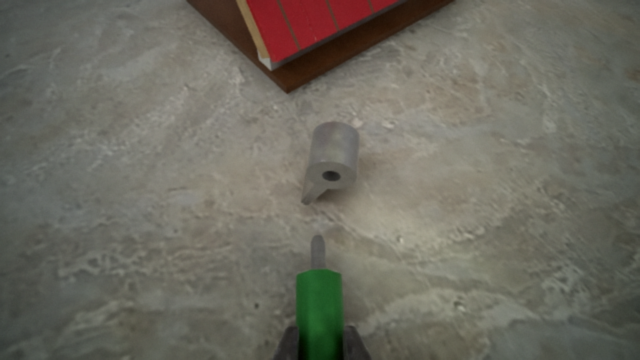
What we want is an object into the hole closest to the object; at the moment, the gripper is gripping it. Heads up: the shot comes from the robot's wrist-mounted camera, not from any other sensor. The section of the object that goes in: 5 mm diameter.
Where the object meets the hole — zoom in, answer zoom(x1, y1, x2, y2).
zoom(250, 150, 440, 340)
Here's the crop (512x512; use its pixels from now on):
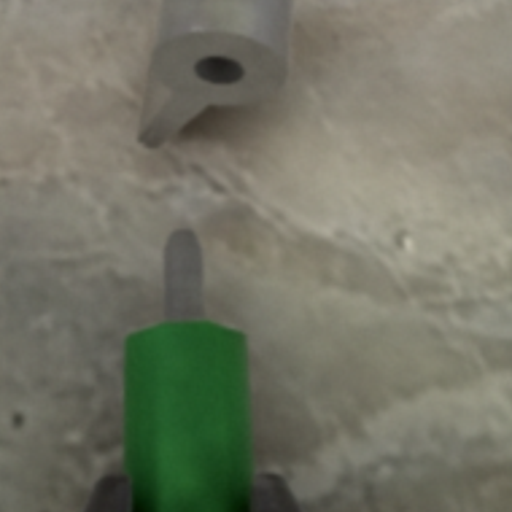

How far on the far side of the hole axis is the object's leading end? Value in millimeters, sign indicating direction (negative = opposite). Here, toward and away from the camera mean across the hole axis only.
0.5

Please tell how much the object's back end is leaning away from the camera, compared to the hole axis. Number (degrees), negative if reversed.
-1

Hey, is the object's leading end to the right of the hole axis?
No

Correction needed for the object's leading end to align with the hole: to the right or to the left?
Right

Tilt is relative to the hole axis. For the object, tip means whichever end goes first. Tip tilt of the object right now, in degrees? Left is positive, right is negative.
+8°

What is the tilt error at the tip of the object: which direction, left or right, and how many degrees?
Left, 8°
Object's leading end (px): [182, 232]
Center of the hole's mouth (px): [219, 70]
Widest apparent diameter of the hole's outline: 51 px
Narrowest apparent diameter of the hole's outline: 27 px
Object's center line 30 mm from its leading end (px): [189, 492]
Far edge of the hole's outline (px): [217, 83]
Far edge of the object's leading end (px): [181, 238]
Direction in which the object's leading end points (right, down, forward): [-0.03, -0.85, 0.53]
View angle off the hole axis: 57°

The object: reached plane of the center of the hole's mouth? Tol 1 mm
No
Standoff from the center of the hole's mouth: 24.3 mm
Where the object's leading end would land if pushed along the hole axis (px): [203, 70]
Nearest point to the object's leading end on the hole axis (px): [199, 233]
